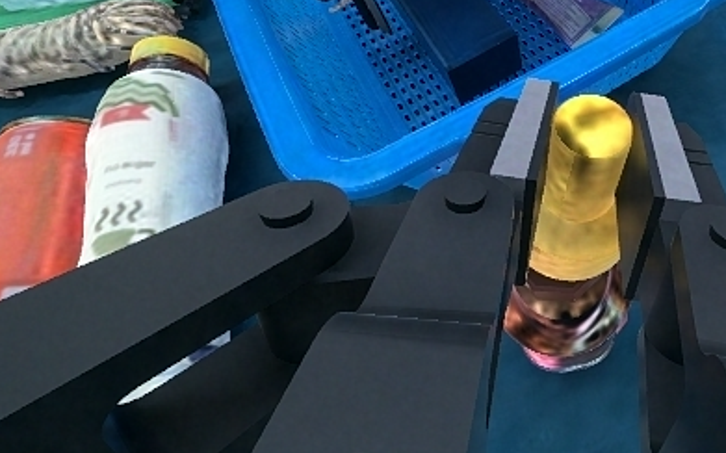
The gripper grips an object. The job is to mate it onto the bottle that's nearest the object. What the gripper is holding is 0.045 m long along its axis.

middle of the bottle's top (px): [556, 243]
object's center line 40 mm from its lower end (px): [589, 139]
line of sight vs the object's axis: 24.3°
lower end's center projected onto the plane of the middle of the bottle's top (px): [569, 228]
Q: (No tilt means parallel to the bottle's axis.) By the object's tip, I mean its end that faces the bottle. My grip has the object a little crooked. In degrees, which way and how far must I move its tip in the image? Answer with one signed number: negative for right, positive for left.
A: -7.0°
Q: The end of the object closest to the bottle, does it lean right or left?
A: It leans left.
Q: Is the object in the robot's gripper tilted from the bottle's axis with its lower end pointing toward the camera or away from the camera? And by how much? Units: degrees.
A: toward, 3.5°
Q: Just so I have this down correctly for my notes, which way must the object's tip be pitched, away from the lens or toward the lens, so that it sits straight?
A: Away
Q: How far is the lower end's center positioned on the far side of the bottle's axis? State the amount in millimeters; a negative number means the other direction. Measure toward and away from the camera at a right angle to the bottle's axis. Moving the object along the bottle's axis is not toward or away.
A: +4.2
